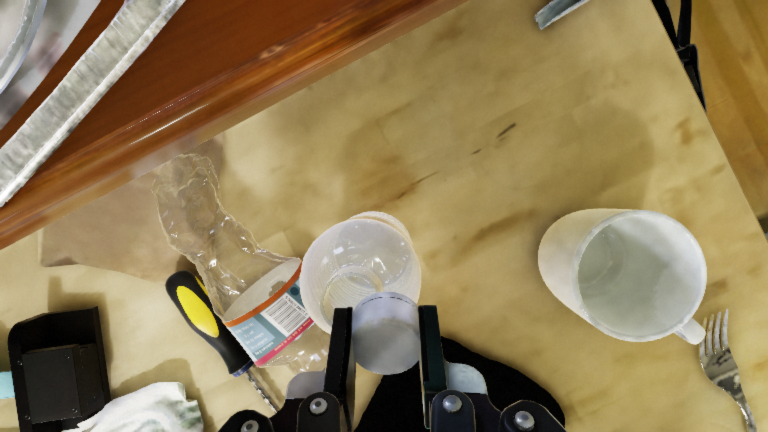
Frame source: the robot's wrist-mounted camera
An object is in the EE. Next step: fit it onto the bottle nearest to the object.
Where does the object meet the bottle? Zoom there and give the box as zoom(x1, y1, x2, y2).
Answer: zoom(260, 202, 490, 432)
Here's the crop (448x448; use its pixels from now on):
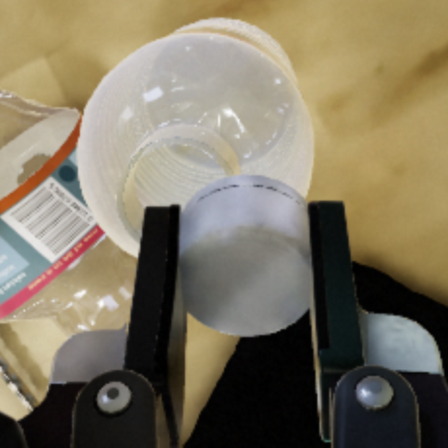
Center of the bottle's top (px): (176, 197)
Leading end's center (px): (247, 230)
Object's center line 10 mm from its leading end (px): (246, 264)
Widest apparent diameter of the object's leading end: 137 px
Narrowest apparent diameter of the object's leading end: 109 px
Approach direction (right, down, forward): [0.03, -0.04, 1.00]
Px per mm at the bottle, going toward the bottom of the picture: 4.7
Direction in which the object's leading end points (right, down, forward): [0.03, -0.42, 0.91]
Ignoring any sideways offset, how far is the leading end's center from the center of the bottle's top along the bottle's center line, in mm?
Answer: Hard to tell from nearly end-on: probably 5 to 25 mm. A side view would help.
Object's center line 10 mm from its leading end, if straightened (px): (246, 245)
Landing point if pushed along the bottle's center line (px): (249, 211)
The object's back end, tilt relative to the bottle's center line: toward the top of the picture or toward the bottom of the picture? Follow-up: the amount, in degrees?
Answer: Down, 22 deg
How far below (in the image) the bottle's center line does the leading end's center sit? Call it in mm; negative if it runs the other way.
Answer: 3
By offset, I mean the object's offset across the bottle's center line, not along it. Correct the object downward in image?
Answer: No
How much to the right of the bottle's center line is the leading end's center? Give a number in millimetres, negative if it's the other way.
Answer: 15
